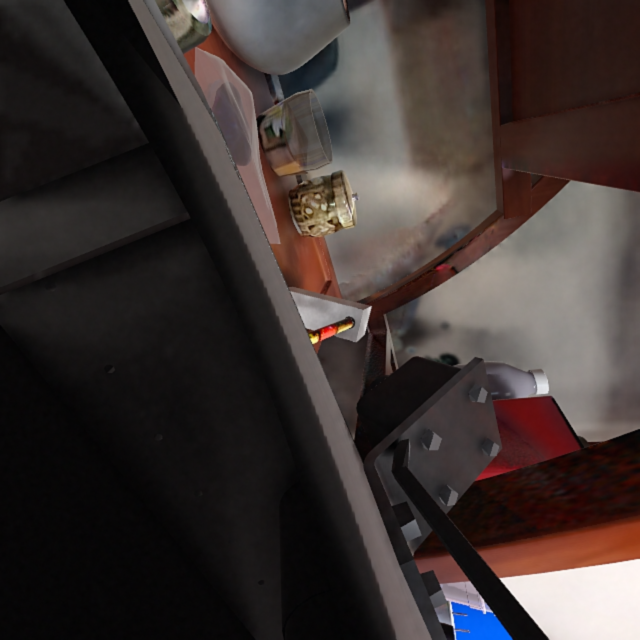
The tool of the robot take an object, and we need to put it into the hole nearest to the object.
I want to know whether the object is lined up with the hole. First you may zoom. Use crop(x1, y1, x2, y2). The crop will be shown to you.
crop(300, 270, 400, 370)
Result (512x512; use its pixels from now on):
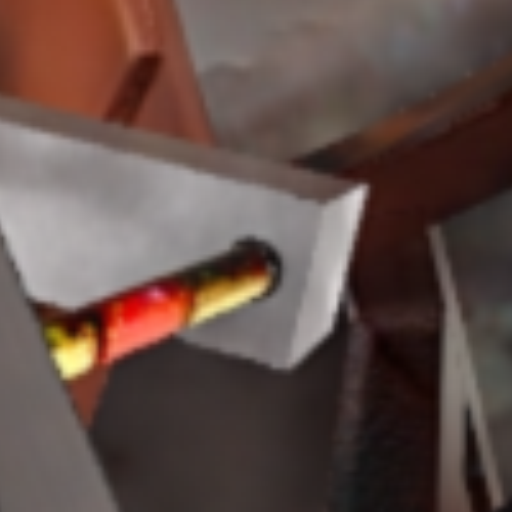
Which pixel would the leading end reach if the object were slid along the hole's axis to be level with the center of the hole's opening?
(276, 255)
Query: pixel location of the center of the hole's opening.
(250, 269)
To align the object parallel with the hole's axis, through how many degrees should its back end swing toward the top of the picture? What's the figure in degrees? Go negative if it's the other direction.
7
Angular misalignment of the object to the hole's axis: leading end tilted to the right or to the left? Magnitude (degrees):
right, 21°
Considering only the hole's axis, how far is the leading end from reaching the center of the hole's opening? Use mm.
Can't tell exactly from nearly end-on: about 0 to 20 mm. A look from the side would help.
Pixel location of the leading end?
(253, 268)
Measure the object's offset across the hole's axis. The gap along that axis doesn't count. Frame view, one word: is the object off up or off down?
up
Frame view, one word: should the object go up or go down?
down
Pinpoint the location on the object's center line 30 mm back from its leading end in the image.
(119, 323)
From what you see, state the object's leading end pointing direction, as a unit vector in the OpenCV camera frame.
[0.61, -0.21, 0.76]
